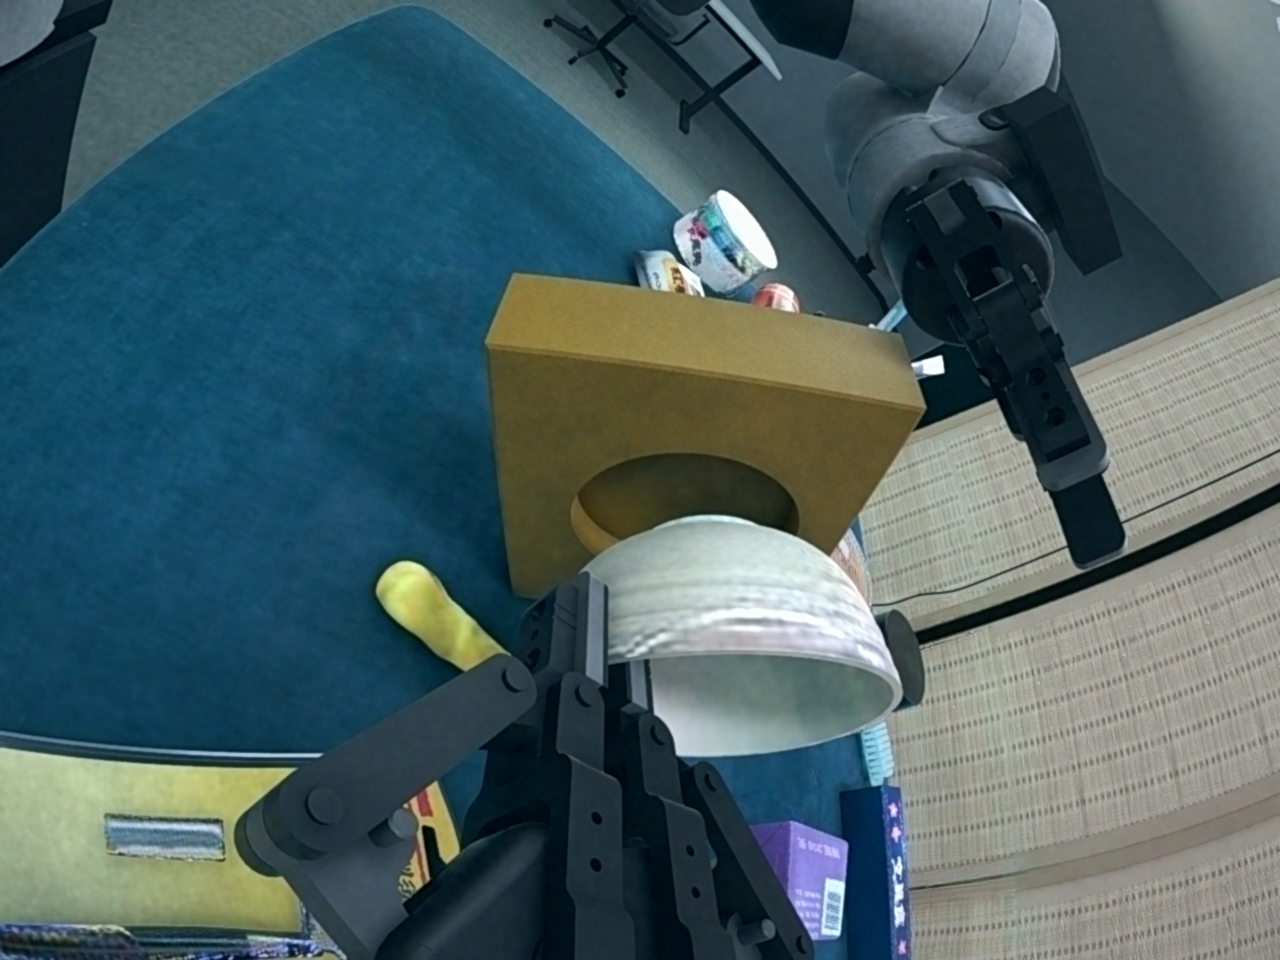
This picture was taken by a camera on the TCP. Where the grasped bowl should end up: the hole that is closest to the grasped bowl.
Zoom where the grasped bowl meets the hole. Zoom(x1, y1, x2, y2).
zoom(520, 380, 1030, 890)
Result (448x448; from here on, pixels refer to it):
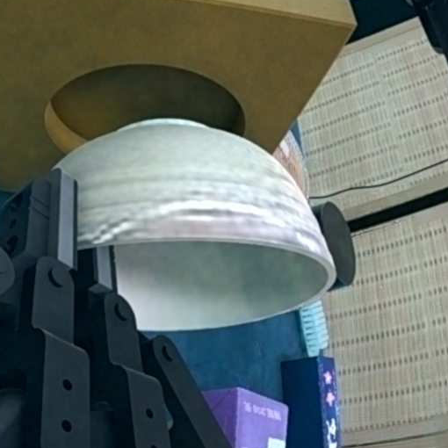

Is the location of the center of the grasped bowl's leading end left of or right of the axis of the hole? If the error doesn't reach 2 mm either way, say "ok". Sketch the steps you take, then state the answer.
Leading end at (164, 153), hole at (144, 129)
Gap along the axis ≈ 12.2 mm
Pushed straight in, it lands at (164, 128)
Its miss has a component of 19.6 px right
Scale that way ≈ 2.38 px/mm
Offset = 19.6 / 2.38 = 8.2 mm
=> Right

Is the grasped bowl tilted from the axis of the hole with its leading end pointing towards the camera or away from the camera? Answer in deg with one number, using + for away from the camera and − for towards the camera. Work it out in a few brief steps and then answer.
If it were straight, the grasped bowl would be seen about 59° from end-on
It's seen about 59° from end-on
Its back end leans 59 - 59 = 0°
=> 0

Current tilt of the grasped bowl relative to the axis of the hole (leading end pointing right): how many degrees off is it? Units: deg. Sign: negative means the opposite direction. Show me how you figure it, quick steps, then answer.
Leading end at (164, 153)
50 mm back along its center line: (166, 271)
If it were straight, that would be at (161, 270)
The difference has a component of 5.3 px right
At about 2.77 px/mm, that's 5.3 / 2.77 = 1.9 mm
Its back end leans asin(1.9 / 50) = 2° that way, so its leading end points left
=> -2
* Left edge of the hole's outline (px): (45, 126)
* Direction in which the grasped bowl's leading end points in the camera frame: [0.04, -0.79, 0.61]
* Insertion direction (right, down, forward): [0.07, -0.78, 0.62]
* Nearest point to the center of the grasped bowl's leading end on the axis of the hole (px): (143, 154)
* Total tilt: 2°
